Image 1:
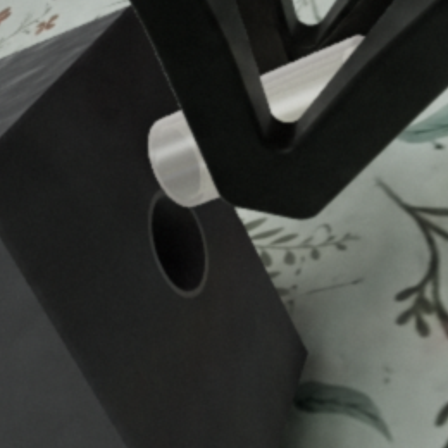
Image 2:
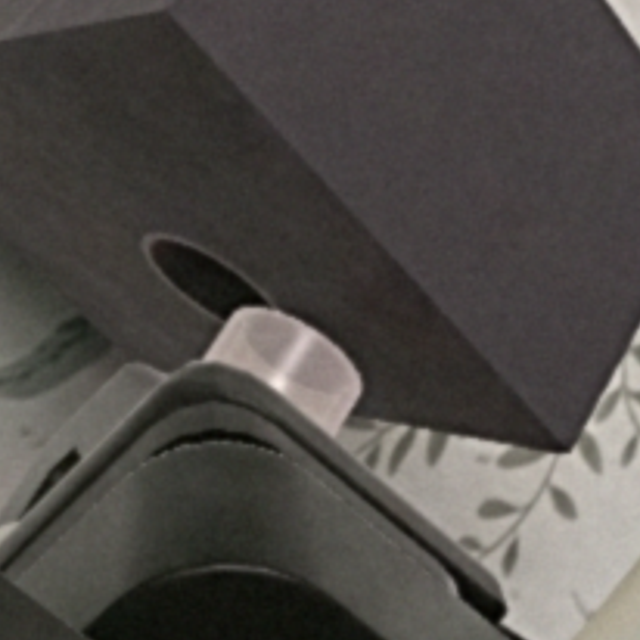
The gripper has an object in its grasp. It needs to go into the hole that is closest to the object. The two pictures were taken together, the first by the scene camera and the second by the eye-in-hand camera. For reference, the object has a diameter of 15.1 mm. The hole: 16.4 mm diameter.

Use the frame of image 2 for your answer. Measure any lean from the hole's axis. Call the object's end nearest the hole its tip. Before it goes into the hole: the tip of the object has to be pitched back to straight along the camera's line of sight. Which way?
Toward the lens
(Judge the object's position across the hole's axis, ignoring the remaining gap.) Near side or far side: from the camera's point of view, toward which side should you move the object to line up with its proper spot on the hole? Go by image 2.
Far side
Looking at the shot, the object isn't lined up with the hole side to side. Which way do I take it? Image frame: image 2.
Left
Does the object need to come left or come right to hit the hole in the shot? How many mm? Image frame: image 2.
Left, 10.9 mm
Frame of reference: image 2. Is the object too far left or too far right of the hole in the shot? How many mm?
Right, 10.9 mm
